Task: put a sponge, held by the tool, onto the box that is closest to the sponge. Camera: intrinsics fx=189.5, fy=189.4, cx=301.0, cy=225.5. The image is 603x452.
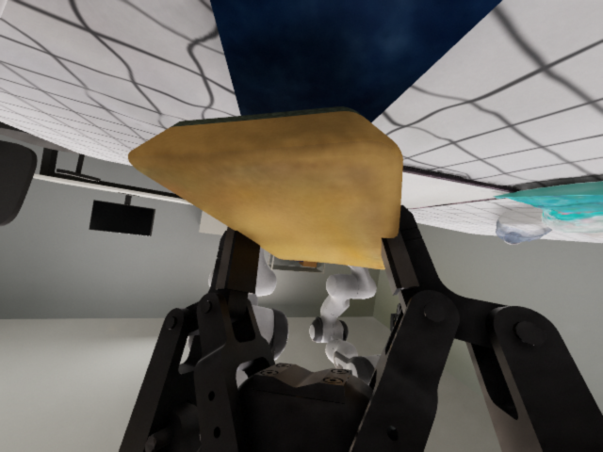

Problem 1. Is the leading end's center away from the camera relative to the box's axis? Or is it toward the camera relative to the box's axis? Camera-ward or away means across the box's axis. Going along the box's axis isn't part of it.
away

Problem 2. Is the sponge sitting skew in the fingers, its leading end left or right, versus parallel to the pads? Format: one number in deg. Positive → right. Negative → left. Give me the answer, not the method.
10

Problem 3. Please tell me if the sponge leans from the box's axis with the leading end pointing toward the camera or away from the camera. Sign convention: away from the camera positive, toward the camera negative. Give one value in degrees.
22

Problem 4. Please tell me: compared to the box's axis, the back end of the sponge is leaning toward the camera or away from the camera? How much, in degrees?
22° toward

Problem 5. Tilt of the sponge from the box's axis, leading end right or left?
right

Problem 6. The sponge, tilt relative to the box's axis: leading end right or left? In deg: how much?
3° right
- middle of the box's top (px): (298, 129)
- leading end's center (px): (302, 191)
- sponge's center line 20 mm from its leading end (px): (295, 224)
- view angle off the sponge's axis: 58°
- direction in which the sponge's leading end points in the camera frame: [0.17, -0.91, 0.38]
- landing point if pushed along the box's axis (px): (309, 144)
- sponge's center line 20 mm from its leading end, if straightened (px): (297, 227)
